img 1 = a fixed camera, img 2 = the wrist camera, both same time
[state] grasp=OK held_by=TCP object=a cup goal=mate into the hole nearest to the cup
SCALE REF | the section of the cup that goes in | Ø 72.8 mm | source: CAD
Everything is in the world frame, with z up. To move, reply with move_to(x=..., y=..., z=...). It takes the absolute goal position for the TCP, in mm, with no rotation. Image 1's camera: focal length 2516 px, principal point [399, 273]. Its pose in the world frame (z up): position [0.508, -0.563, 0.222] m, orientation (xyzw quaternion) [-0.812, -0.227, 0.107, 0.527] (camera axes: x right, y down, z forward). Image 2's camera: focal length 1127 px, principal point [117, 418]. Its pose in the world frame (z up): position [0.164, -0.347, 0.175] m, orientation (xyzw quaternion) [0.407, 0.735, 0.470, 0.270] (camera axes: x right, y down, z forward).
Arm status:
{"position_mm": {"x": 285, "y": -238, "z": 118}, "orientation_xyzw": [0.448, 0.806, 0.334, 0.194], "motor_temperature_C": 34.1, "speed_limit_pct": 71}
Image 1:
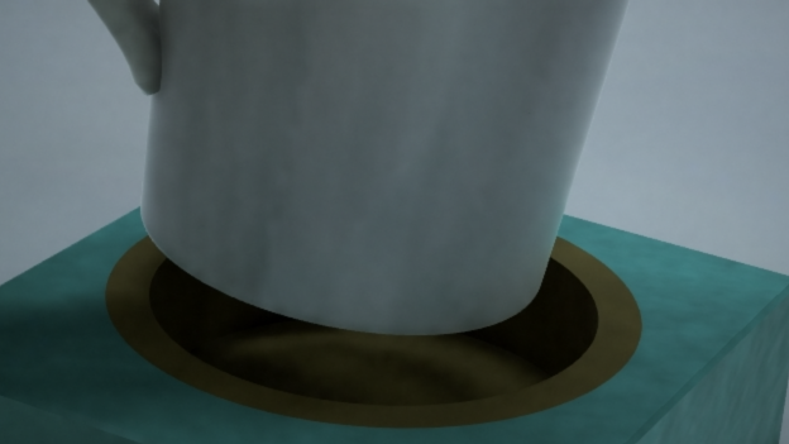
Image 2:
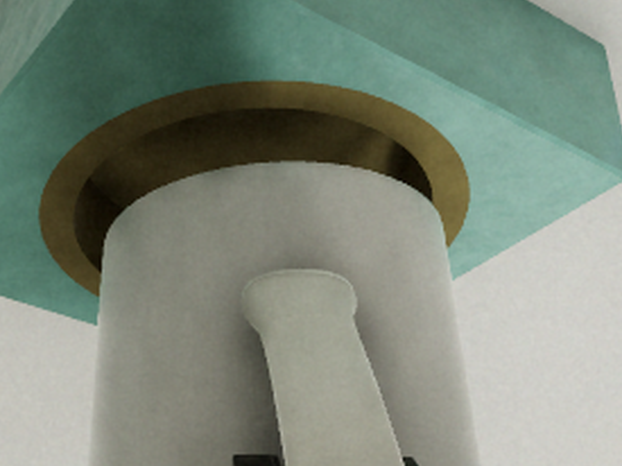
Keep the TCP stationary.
move_to(x=285, y=-238, z=118)
